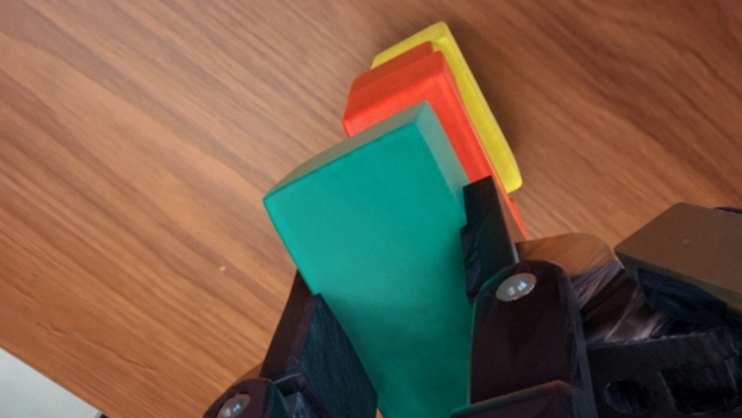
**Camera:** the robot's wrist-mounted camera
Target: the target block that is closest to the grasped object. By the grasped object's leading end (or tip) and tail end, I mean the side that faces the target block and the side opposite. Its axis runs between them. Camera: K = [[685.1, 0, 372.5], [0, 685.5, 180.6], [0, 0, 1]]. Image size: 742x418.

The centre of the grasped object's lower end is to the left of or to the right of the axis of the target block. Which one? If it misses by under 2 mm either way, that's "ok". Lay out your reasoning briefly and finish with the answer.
Leading end at x=431, y=258, target block at x=440, y=198
Gap along the axis ≈ 38.4 mm
Pushed straight on, it lands at x=429, y=186
Its miss has a component of 10.8 px to the left
Scale that way ≈ 3.91 px/mm
Offset = 10.8 / 3.91 = 2.8 mm
Final answer: Left
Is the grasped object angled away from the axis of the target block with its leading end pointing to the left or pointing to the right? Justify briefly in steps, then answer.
Leading end at x=431, y=258
20 mm back along its center line: x=424, y=298
If it were straight, that would be at x=432, y=312
The difference has a component of 6.6 px to the left
At about 5.67 px/mm, that's 6.6 / 5.67 = 1.2 mm
Its tail end leans asin(1.2 / 20) = 3° that way, so its leading end points to the right
Final answer: Right
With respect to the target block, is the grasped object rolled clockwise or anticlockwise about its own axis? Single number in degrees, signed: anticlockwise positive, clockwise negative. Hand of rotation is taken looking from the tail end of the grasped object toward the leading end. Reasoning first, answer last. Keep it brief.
Across its leading end, its midline runs from x=369, y=286 to x=495, y=229
Matched to the target block, that would run from x=368, y=284 to x=496, y=231
So it's rolled about 2° anticlockwise
Final answer: 2
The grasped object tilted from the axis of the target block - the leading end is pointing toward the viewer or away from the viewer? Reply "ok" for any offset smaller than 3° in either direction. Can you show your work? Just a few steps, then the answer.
Leading end at x=431, y=258
20 mm back along its center line: x=424, y=298
If it were straight, that would be at x=432, y=312
The difference has a component of 13.7 px toward the viewer
At about 4.87 px/mm, that's 13.7 / 4.87 = 2.8 mm
Its tail end leans asin(2.8 / 20) = 8° that way, so its leading end points away from the viewer
Final answer: Away
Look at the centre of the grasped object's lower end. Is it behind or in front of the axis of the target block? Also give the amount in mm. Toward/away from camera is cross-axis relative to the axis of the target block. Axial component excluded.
In front, 3.2 mm
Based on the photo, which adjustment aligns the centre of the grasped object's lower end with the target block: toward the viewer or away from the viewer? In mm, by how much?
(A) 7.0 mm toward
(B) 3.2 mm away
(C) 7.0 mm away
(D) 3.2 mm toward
B
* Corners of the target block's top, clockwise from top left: x=336, y=122, x=444, y=70, x=539, y=269, x=437, y=309
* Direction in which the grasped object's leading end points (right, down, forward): [0.14, -0.24, 0.96]
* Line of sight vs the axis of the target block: 23°
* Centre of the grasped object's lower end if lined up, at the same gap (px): x=445, y=272
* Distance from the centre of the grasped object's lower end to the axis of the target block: 4.2 mm
